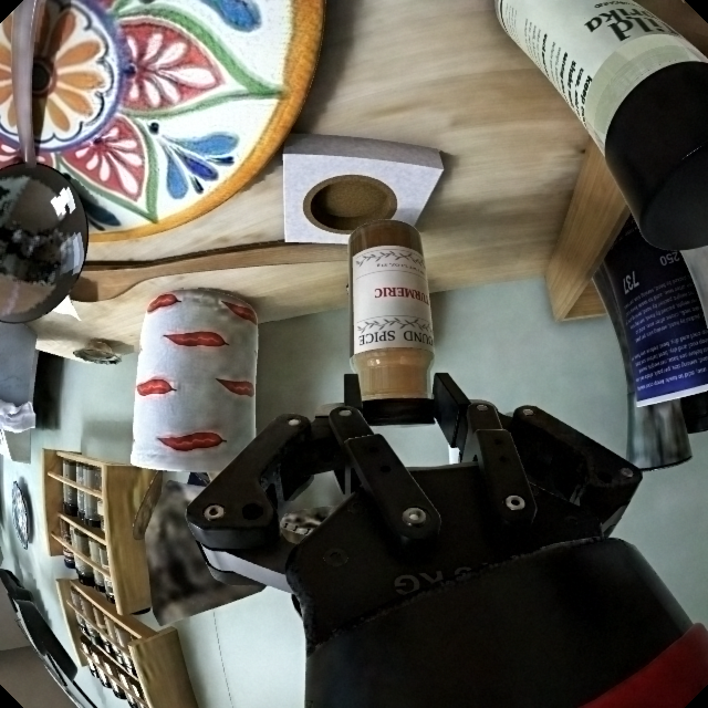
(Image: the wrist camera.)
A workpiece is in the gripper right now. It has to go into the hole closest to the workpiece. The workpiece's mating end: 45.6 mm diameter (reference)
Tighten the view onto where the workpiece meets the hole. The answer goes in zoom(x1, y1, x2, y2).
zoom(200, 110, 540, 450)
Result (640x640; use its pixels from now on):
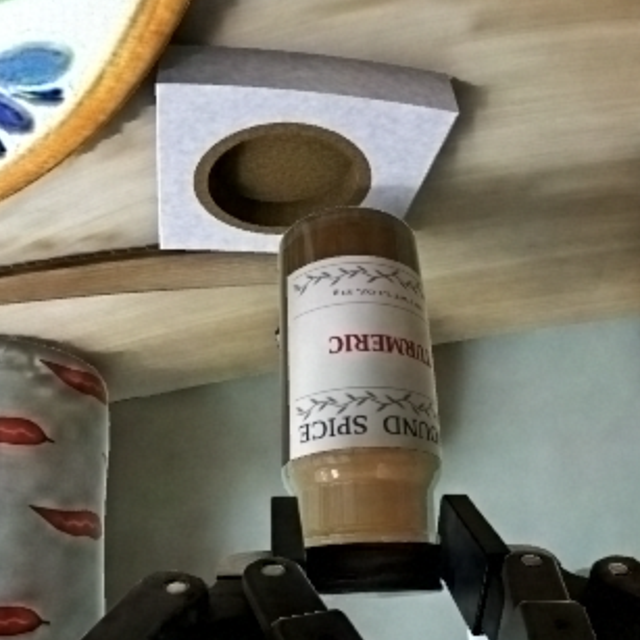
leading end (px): x=347, y=244
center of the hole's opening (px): x=282, y=184
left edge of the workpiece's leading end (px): x=280, y=247
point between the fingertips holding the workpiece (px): x=367, y=526
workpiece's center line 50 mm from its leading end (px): x=357, y=383
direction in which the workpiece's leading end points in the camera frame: [-0.02, -0.97, 0.26]
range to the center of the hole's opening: 20.4 cm
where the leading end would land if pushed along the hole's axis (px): x=344, y=214
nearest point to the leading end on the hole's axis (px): x=284, y=214
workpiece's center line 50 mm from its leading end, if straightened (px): x=360, y=383

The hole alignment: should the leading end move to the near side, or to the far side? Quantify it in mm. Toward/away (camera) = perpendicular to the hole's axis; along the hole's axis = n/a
near side, 18.6 mm

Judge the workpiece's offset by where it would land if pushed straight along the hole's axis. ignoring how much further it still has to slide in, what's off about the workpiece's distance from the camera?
it's too far

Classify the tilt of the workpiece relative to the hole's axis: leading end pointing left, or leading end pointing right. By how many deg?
right, 1°

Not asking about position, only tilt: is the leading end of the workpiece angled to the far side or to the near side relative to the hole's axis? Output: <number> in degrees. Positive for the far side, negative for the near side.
0
